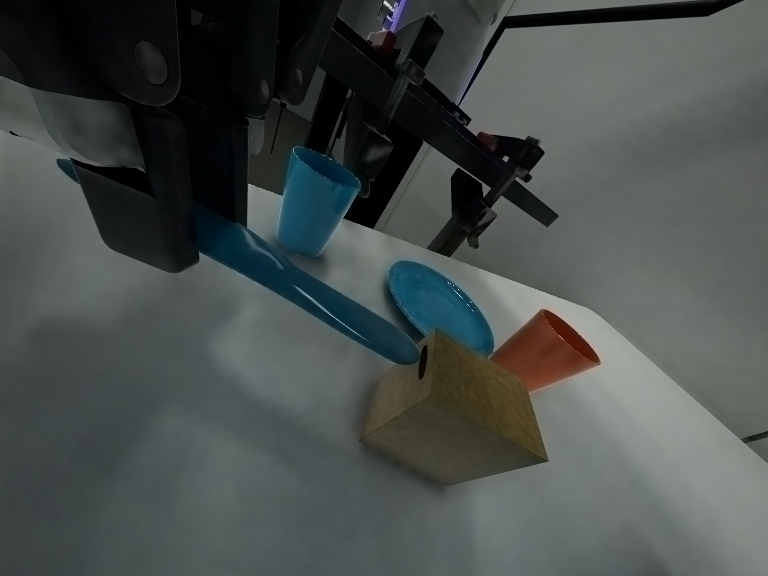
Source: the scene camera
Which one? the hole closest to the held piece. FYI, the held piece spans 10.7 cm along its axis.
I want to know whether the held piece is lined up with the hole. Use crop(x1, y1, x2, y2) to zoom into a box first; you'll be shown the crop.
crop(270, 250, 480, 460)
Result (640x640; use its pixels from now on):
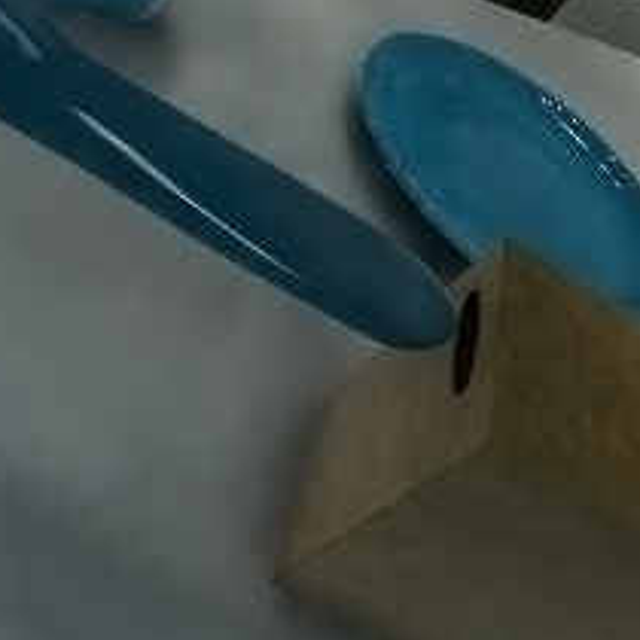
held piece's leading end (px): [452, 328]
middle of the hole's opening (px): [466, 339]
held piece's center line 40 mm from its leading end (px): [112, 126]
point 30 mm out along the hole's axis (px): [226, 199]
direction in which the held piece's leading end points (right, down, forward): [0.84, 0.52, 0.11]
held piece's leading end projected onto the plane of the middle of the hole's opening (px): [478, 343]

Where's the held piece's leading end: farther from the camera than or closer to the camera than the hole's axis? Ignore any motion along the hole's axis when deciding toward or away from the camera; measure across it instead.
closer

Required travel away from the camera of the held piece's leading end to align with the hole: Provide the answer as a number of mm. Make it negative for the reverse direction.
3.1
